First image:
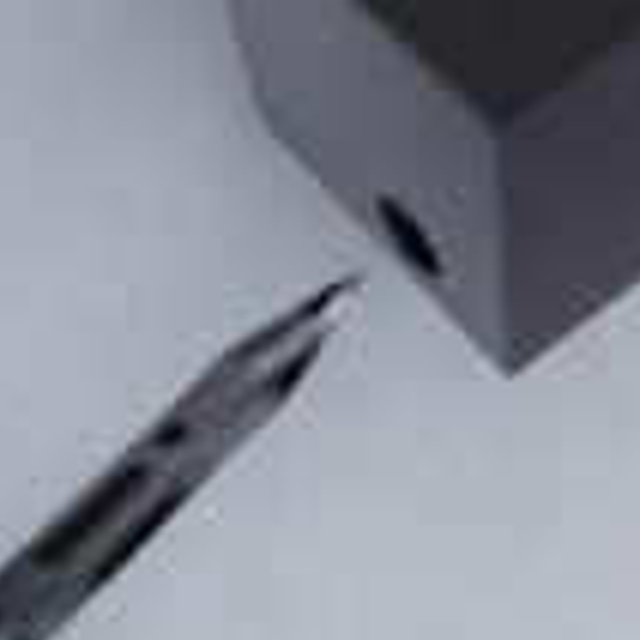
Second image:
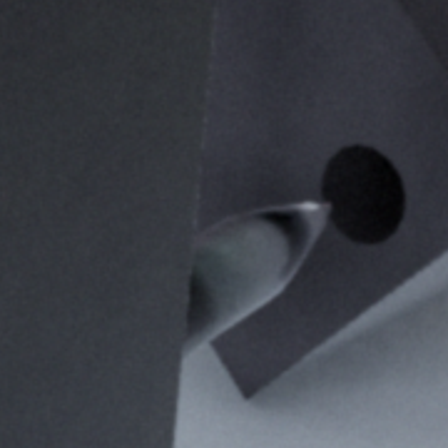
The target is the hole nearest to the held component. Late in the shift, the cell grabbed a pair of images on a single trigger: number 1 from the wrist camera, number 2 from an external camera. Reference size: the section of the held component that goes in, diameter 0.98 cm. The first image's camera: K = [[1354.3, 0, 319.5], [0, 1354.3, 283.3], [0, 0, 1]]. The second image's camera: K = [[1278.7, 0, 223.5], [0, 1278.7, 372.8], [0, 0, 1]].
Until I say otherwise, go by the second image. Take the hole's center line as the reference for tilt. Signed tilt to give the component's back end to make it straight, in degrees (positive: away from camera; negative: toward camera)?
+8°

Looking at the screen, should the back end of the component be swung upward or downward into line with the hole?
upward
